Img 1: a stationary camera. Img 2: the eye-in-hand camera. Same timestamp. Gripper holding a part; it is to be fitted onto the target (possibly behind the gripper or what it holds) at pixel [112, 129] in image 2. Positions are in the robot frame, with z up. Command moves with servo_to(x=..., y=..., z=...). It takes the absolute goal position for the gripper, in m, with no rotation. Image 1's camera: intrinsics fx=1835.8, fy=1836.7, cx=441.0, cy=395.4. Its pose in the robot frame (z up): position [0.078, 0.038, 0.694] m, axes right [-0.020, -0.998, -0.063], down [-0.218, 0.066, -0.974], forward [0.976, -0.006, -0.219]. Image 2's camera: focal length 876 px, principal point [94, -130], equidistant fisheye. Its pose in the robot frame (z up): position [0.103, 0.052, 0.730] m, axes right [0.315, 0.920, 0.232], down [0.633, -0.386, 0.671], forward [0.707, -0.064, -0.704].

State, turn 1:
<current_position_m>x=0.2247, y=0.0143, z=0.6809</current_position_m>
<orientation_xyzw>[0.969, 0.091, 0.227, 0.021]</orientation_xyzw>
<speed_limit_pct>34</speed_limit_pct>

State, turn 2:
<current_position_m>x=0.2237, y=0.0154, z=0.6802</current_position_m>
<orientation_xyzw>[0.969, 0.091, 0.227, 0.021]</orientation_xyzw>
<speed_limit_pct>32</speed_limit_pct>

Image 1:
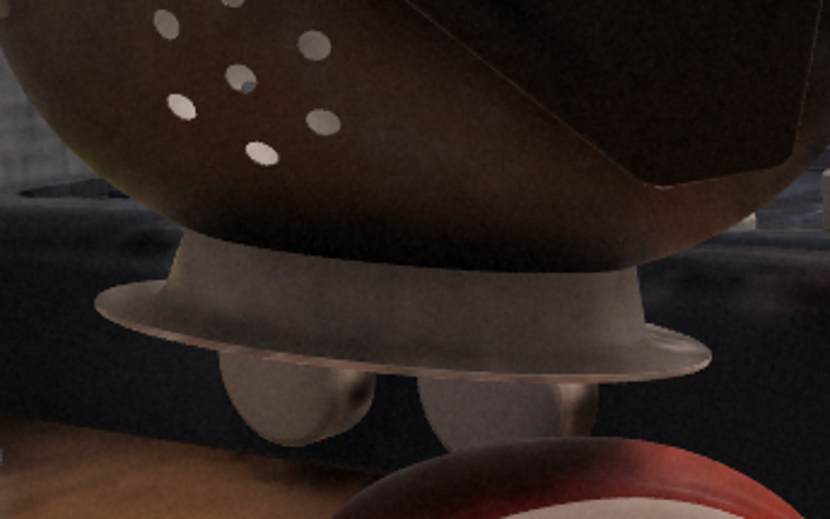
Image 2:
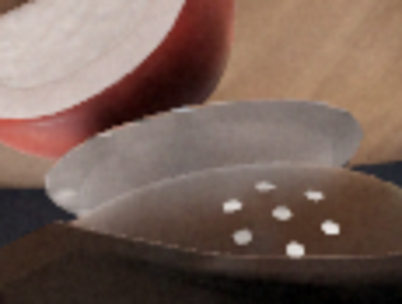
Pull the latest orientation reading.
[0.969, 0.091, 0.227, 0.021]
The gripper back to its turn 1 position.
servo_to(x=0.2247, y=0.0143, z=0.6809)
